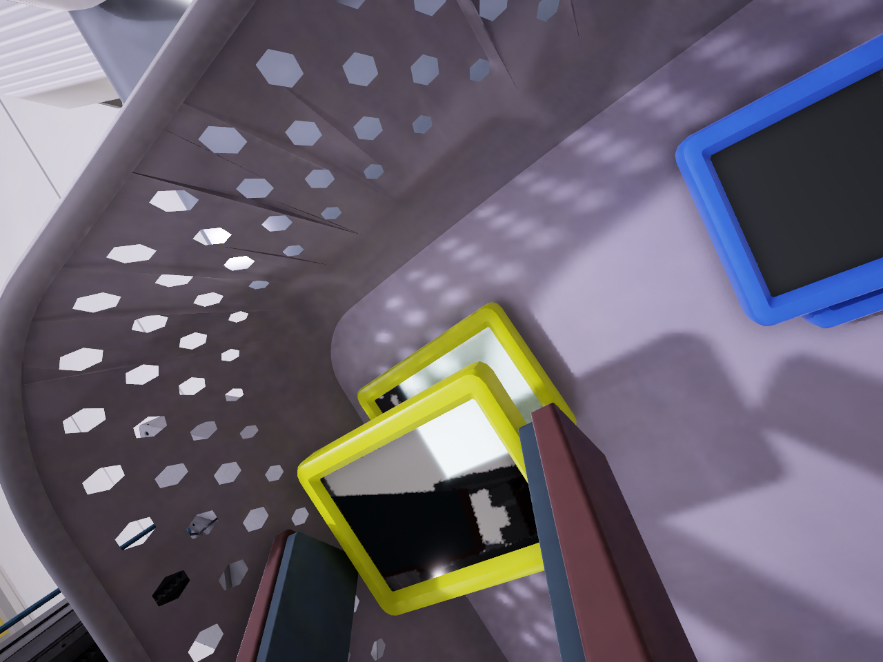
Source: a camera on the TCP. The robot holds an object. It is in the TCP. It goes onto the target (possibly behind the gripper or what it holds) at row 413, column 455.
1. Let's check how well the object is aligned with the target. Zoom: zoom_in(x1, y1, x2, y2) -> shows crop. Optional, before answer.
zoom_in(280, 182, 760, 662)
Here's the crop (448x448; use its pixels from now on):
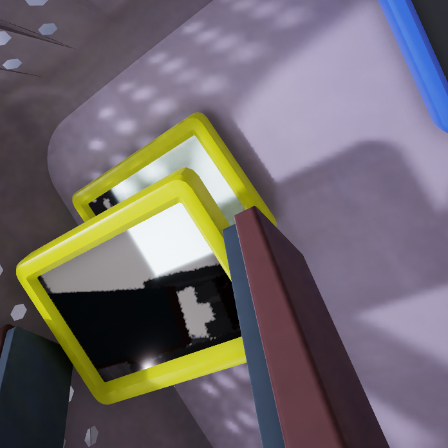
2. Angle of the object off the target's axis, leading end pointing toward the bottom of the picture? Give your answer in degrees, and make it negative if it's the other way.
0
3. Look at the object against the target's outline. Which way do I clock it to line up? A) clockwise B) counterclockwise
B
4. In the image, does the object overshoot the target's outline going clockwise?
Yes.
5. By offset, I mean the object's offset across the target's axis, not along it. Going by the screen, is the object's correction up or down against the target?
The correction is up on the screen.
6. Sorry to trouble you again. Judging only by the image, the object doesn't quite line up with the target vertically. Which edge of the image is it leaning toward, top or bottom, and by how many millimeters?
Bottom, 5 mm
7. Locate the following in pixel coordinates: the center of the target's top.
x=163, y=216
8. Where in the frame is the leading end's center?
x=147, y=286
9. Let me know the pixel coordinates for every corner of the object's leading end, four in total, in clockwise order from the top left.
x=26, y=254, x=191, y=161, x=296, y=326, x=111, y=387
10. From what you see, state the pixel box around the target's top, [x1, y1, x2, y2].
[66, 112, 280, 304]
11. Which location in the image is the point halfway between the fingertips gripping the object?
x=135, y=283
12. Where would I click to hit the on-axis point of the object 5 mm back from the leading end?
x=139, y=299
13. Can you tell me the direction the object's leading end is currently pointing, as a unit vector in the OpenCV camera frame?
[0.32, -0.22, 0.92]
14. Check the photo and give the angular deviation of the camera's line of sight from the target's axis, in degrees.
29
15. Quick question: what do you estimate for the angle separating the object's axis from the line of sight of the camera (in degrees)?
39
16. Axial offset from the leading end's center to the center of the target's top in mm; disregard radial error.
28 mm
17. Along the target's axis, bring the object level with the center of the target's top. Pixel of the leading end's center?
x=178, y=235
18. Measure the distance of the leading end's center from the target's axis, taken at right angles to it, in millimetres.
7
